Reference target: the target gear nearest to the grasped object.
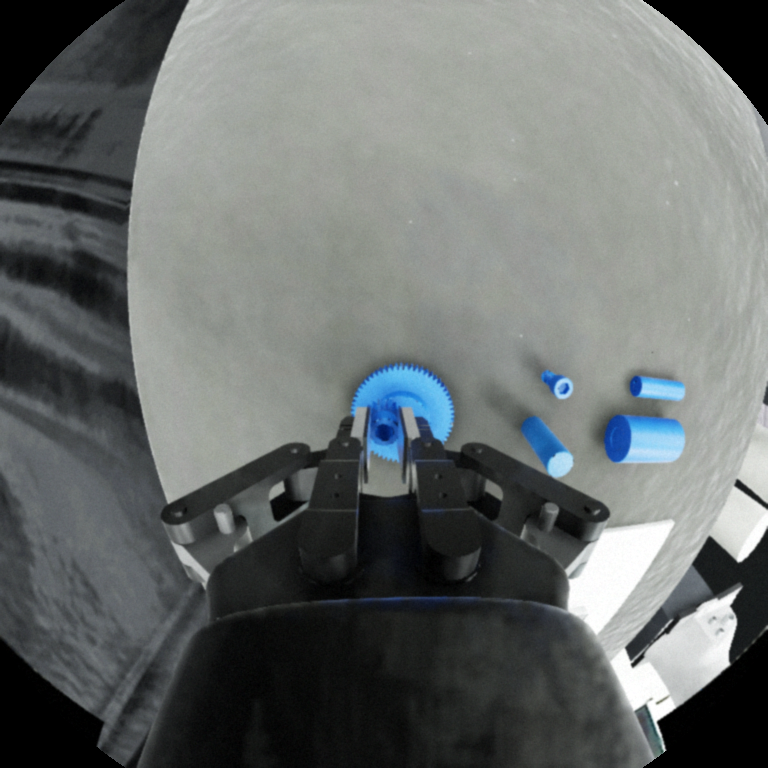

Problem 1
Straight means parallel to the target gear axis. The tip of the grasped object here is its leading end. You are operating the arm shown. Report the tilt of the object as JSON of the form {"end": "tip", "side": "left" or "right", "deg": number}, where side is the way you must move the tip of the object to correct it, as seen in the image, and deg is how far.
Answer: {"end": "tip", "side": "right", "deg": 7}
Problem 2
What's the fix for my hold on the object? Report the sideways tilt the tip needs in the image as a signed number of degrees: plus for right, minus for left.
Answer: 7°
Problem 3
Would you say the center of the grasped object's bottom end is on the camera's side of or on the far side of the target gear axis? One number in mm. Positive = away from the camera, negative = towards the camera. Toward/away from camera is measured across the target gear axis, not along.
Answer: -3
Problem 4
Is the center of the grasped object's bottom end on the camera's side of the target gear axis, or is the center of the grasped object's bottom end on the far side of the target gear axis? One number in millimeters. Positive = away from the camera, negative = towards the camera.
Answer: -3
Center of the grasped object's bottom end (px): (383,416)
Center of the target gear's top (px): (401,424)
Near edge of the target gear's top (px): (406,396)
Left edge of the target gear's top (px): (372,418)
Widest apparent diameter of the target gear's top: 58 px
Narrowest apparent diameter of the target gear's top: 53 px
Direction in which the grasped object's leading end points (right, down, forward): [-0.03, -0.29, 0.96]
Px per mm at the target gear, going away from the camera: 1.6
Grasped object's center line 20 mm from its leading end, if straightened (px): (379,431)
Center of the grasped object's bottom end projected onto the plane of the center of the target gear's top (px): (383,414)
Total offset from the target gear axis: 11 mm
